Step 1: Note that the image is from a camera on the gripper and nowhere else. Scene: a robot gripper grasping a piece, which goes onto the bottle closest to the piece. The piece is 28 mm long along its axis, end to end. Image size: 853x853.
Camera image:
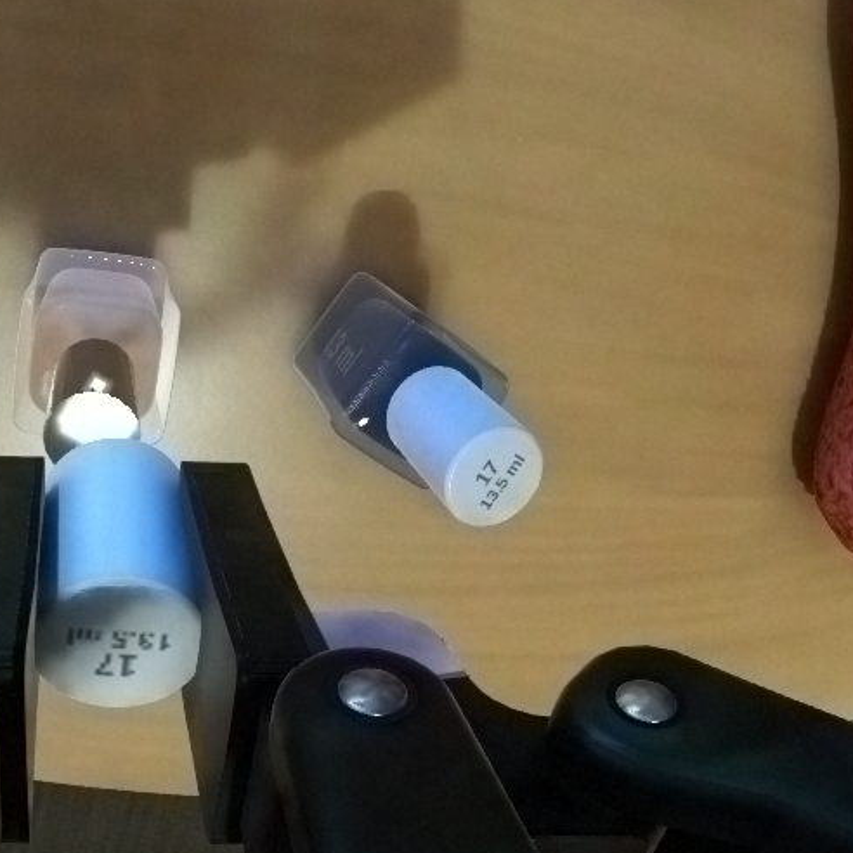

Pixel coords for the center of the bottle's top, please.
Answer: (92, 437)
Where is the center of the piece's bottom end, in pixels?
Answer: (115, 499)
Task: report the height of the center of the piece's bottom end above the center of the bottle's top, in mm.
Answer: 13.6 mm
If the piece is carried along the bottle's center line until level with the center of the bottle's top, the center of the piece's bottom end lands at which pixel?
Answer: (114, 453)
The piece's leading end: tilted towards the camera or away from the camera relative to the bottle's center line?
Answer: towards
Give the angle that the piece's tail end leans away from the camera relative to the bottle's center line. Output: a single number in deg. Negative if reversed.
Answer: 3
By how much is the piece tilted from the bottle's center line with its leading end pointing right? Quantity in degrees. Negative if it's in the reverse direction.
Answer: 0
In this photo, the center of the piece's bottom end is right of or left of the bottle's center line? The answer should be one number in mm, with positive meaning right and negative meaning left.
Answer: 3.0
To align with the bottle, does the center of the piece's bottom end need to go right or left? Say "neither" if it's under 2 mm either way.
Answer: left
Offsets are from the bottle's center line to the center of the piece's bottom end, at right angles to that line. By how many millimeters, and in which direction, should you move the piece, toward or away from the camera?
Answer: 2.3 mm toward the camera
